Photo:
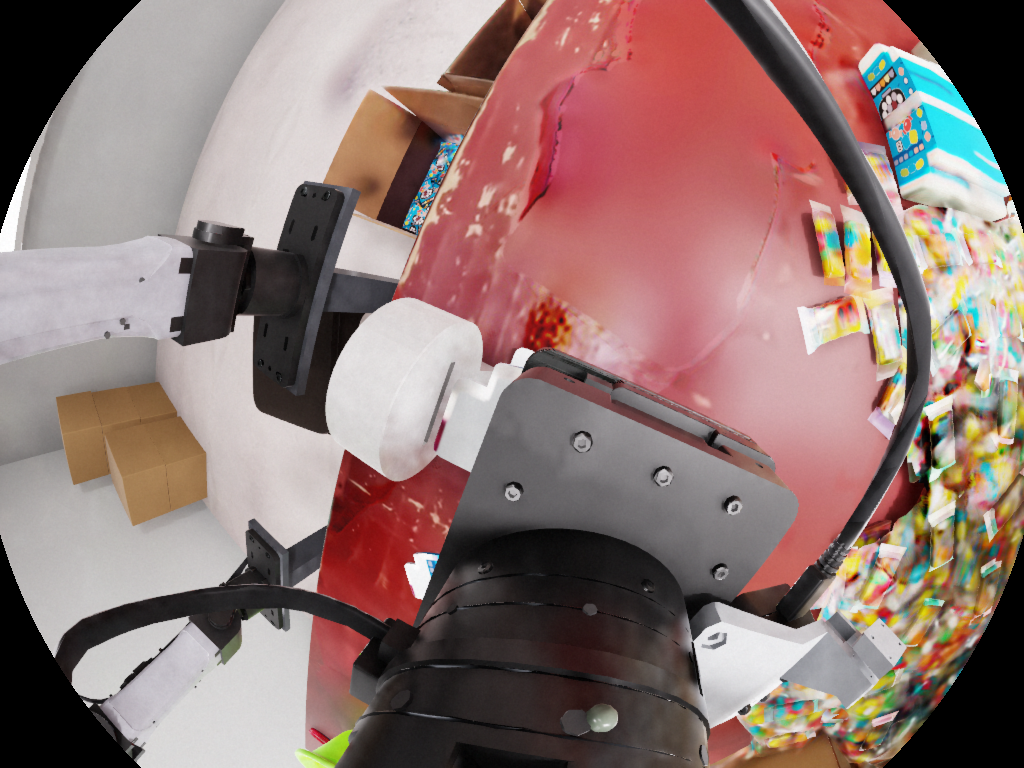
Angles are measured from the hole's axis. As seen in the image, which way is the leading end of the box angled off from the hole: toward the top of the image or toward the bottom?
bottom

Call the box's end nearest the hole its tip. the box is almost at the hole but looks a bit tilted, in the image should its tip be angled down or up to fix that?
its tip should be angled up.

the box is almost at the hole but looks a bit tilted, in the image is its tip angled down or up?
its tip is angled down.

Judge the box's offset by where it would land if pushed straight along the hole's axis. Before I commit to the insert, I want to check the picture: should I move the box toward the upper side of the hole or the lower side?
Move it toward the upper side in the picture.

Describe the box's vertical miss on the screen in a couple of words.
Too far down

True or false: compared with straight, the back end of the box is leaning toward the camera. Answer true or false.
false

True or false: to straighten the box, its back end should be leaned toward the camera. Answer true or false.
true

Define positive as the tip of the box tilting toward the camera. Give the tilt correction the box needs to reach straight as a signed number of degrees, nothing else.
-5
